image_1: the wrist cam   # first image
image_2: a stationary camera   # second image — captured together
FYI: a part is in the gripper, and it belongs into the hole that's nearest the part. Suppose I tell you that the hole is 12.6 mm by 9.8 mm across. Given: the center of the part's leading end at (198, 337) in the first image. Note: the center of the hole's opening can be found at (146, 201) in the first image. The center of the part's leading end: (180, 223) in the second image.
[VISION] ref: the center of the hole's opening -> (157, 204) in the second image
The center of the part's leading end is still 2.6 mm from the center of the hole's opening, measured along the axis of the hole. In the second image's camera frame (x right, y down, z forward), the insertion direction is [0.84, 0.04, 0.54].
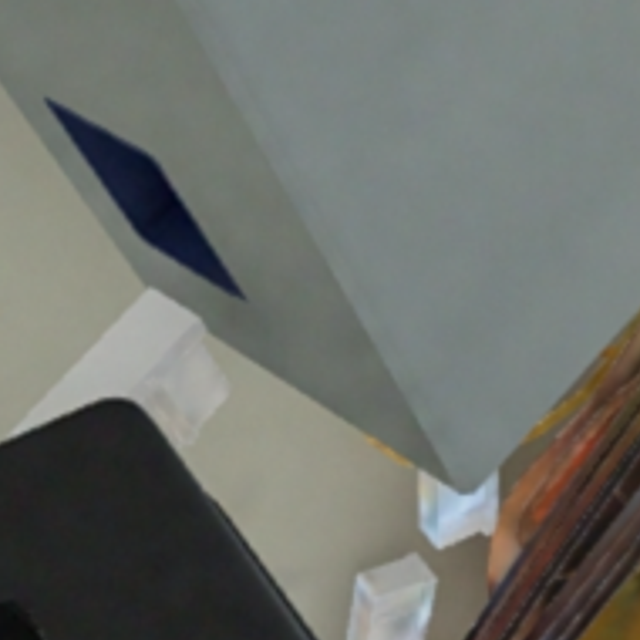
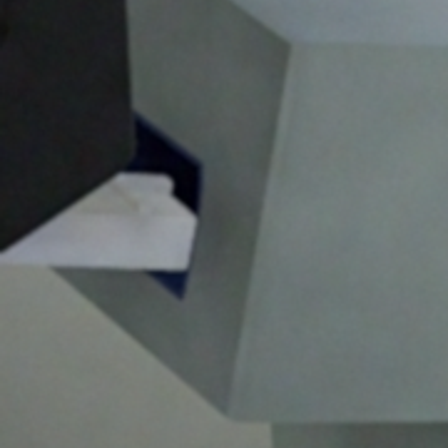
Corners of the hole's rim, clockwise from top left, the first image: (47, 102), (153, 160), (243, 299), (141, 237)
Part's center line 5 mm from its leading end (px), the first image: (142, 397)
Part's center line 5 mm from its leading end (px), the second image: (117, 220)
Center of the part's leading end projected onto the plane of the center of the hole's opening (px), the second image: (212, 223)
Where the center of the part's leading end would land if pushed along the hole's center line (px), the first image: (227, 306)
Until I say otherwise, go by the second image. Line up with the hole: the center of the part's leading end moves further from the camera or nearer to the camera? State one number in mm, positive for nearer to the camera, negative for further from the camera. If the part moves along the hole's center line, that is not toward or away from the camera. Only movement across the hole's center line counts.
-9.2
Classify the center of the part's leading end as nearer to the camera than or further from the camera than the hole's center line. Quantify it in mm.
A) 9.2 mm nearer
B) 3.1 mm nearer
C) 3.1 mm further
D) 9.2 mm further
A
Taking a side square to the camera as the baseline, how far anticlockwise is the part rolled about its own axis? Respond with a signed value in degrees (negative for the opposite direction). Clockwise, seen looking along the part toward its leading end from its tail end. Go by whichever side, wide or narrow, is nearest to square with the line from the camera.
-19
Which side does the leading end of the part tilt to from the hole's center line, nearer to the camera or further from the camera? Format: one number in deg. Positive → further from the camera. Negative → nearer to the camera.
-1
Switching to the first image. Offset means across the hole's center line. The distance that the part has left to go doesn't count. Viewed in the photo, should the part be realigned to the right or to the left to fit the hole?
Left
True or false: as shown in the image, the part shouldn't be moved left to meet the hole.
False
